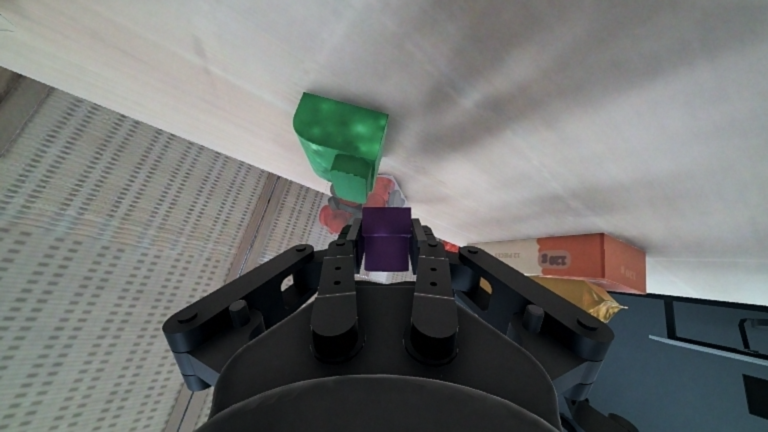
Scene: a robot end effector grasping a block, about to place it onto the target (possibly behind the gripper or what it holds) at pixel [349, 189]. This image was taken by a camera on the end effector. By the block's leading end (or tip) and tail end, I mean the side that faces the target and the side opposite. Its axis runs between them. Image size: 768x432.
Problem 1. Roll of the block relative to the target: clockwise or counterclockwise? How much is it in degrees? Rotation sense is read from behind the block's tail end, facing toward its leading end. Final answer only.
5° counterclockwise
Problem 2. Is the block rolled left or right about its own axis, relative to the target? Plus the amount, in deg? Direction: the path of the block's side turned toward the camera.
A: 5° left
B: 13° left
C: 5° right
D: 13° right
A
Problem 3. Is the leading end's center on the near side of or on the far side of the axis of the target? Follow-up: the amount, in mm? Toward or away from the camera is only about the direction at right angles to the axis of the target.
Hard to tell from this view: probably between 8 mm to the near side and 2 mm to the far side. I'd look again from closer, or from another side.
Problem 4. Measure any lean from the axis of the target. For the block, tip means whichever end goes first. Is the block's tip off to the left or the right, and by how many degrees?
The left, 14°
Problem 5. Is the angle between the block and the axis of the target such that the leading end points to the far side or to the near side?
near side
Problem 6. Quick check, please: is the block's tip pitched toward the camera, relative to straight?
Yes
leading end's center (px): [386, 215]
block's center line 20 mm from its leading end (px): [386, 242]
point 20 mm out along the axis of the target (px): [342, 213]
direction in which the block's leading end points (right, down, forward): [0.01, -0.99, 0.17]
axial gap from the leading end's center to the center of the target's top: 14 mm
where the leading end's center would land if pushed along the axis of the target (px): [391, 198]
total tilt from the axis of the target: 14°
